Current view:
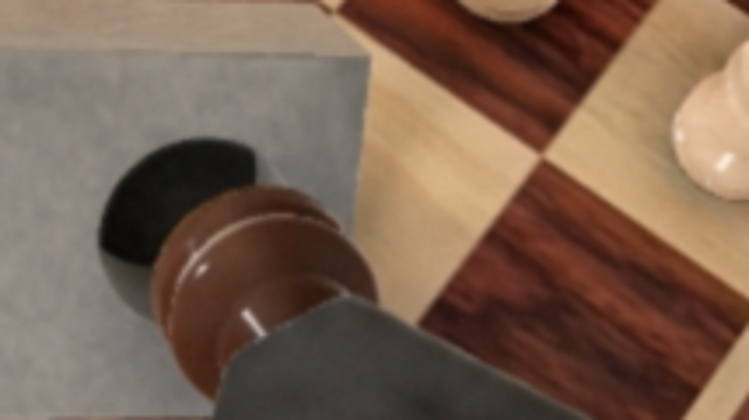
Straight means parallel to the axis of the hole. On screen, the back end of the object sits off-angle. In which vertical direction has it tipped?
Down

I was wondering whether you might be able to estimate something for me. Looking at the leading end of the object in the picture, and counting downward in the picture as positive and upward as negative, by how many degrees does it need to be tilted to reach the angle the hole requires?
+6°

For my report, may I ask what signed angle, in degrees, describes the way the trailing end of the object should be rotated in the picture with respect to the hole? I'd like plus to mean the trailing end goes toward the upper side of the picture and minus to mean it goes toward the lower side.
+6°

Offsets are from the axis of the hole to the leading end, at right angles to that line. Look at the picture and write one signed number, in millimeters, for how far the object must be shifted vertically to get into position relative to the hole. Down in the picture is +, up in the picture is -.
+3.5 mm

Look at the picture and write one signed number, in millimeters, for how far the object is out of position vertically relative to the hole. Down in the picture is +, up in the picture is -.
-3.5 mm

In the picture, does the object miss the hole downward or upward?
It misses upward in the picture.
